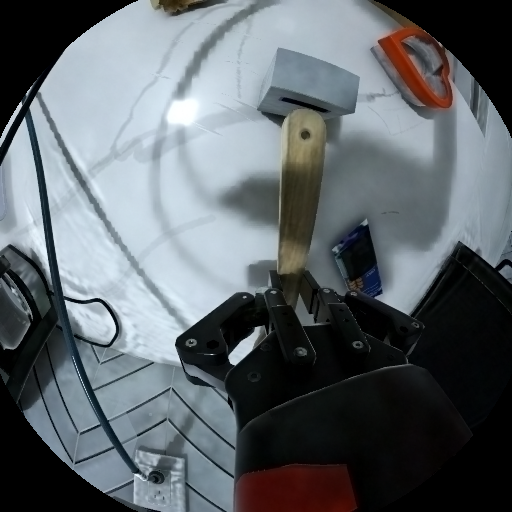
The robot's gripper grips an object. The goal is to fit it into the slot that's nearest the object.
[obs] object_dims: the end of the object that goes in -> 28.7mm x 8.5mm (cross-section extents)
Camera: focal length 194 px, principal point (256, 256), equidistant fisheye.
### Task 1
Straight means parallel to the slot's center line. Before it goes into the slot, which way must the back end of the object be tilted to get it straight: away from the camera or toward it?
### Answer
The back end must be tilted 3° toward the camera.
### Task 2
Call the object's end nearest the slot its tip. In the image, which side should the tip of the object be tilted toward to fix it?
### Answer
Right
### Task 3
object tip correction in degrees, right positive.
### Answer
8
